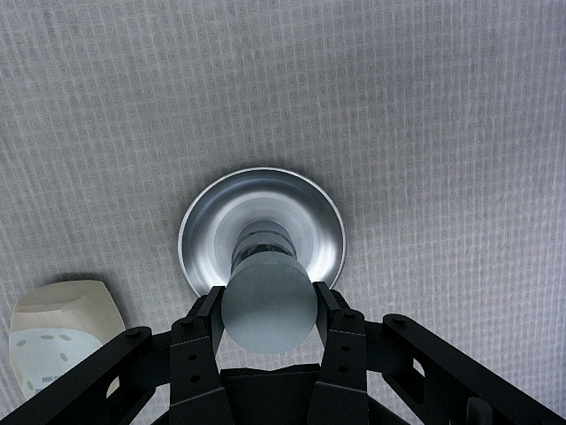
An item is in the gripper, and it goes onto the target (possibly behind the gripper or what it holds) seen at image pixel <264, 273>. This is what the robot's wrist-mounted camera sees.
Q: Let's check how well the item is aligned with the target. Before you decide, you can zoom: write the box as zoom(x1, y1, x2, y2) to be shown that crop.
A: zoom(190, 200, 360, 370)
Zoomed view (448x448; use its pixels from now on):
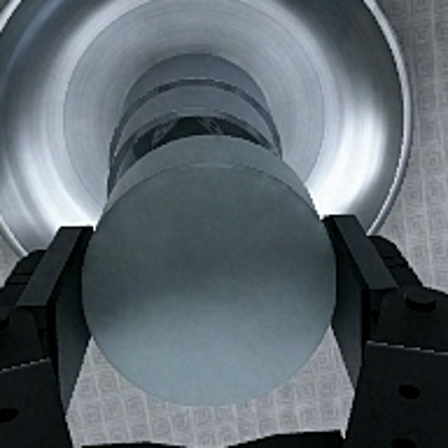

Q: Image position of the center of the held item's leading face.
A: (210, 242)

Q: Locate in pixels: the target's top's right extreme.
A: (286, 189)

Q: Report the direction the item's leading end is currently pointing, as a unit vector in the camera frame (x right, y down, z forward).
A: [-0.06, -0.10, 0.99]

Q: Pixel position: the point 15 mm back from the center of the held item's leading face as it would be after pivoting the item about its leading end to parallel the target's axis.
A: (212, 279)

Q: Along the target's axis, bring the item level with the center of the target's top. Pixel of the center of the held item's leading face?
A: (208, 214)

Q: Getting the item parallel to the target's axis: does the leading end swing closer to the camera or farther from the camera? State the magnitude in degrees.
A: 6 degrees closer

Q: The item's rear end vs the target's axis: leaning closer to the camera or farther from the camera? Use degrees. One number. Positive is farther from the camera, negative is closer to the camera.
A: -6

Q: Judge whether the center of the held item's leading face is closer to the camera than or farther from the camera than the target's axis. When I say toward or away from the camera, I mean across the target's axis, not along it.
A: farther

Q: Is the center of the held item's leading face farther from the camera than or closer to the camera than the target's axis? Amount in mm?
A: 5.7 mm farther
